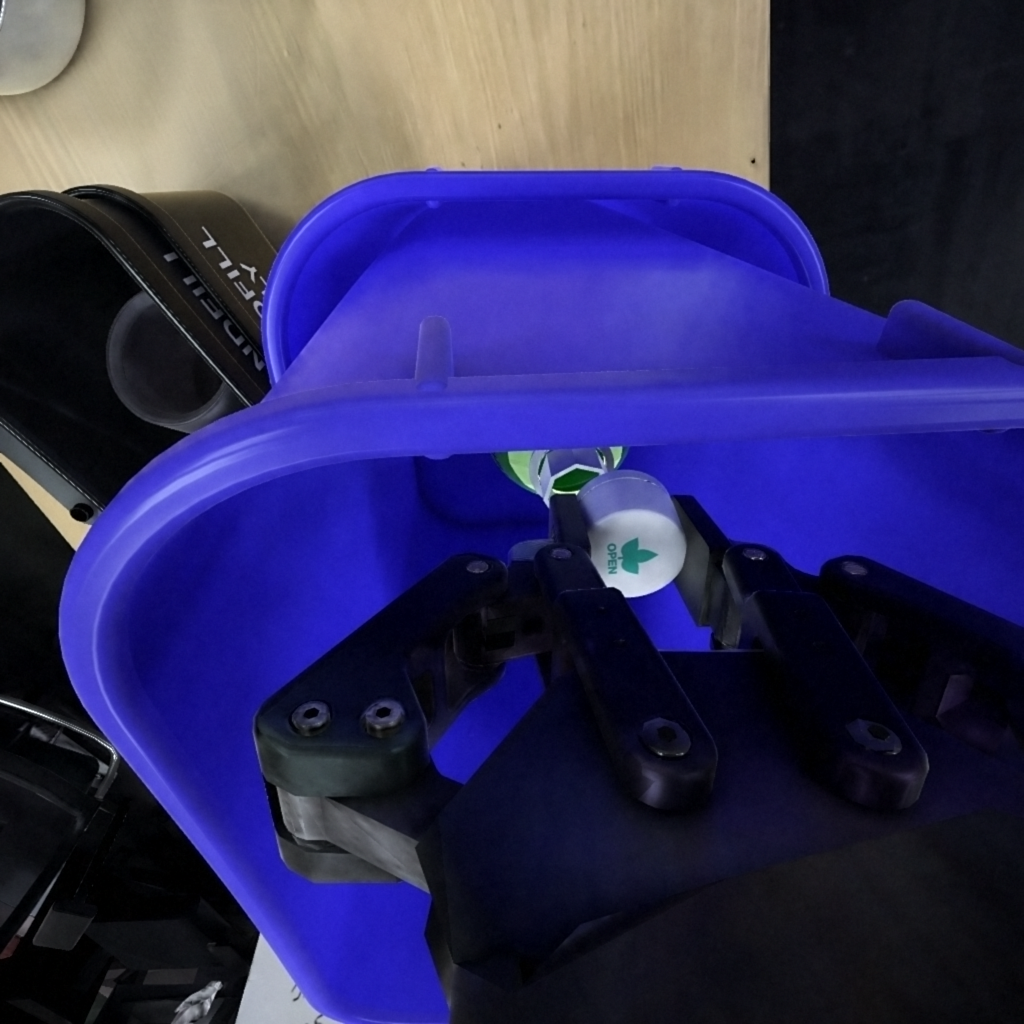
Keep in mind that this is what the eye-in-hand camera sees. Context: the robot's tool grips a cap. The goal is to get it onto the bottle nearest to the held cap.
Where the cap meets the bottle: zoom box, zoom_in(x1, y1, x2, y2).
zoom_in(470, 360, 720, 610)
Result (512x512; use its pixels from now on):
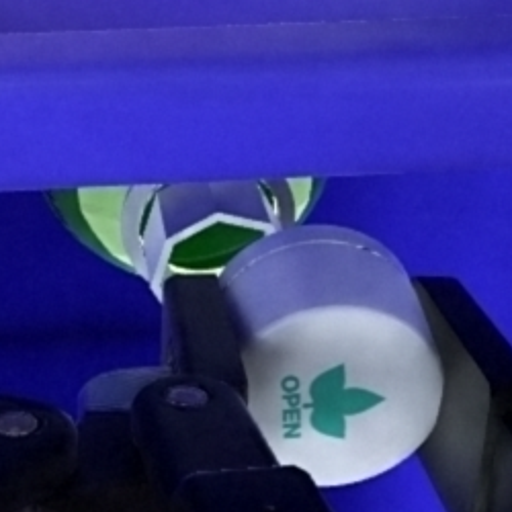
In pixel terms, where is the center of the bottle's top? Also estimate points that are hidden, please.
[223, 277]
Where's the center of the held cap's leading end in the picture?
[308, 313]
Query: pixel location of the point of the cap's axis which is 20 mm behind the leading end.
[330, 400]
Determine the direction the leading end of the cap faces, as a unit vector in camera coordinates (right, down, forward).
[0.02, -0.56, 0.83]
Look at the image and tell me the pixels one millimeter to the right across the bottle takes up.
5.9
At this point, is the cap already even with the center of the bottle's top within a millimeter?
No
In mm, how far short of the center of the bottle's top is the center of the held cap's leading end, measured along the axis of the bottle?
28.8 mm
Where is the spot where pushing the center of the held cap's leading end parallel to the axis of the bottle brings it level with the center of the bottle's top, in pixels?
[272, 218]
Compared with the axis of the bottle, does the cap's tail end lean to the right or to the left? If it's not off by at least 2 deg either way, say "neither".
Left
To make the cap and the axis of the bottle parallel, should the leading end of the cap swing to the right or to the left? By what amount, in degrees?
Left, 3 deg
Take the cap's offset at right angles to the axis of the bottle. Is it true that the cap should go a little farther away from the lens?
Yes
